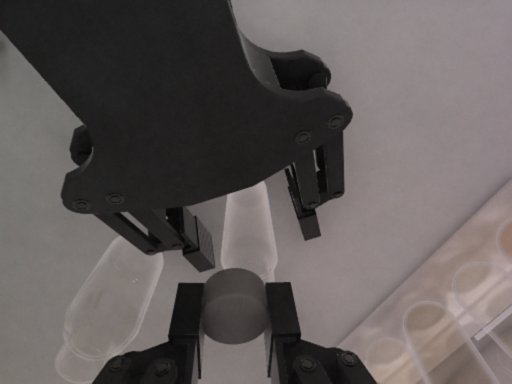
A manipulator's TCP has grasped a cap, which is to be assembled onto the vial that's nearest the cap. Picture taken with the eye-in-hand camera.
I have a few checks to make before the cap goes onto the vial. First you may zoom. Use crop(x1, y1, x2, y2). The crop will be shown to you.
crop(160, 240, 290, 370)
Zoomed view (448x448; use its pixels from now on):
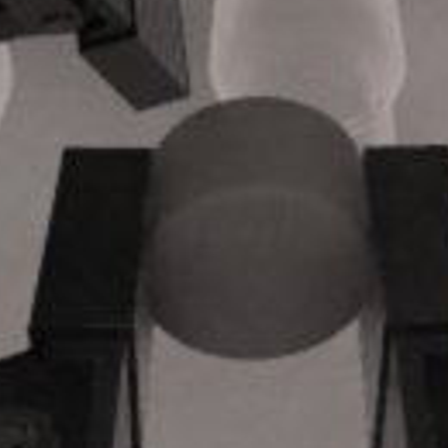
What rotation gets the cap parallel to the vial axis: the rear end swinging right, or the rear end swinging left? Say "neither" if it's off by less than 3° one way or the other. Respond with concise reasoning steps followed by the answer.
Leading end at x=256, y=179
10 mm back along its center line: x=255, y=261
If it were straight, that would be at x=253, y=255
The difference has a component of 2.1 px right
At about 11.72 px/mm, that's 2.1 / 11.72 = 0.2 mm
Its rear end leans asin(0.2 / 10) = 1° that way, so its leading end points left
So: neither
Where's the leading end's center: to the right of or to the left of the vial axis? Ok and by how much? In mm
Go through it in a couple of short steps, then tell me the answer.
Leading end at x=256, y=179, vial at x=310, y=146
Gap along the axis ≈ 1.9 mm
Pushed straight on, it lands at x=256, y=166
Its miss has a component of 54.2 px left
Scale that way ≈ 10.63 px/mm
Offset = 54.2 / 10.63 = 5.1 mm
So: left, 5.1 mm
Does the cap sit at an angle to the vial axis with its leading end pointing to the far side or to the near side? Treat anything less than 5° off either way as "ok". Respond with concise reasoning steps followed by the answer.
Leading end at x=256, y=179
10 mm back along its center line: x=255, y=261
If it were straight, that would be at x=253, y=255
The difference has a component of 5.6 px to the far side
At about 9.13 px/mm, that's 5.6 / 9.13 = 0.6 mm
Its rear end leans asin(0.6 / 10) = 3° that way, so its leading end points to the near side
So: ok
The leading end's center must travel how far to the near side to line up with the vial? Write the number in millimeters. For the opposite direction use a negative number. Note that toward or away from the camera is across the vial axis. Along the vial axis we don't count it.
2.2
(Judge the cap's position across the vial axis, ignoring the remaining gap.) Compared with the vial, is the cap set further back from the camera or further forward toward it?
Further back
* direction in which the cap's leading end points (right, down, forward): [-0.05, -0.45, 0.89]
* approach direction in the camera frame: [-0.04, -0.39, 0.92]
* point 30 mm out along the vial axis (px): x=319, y=413
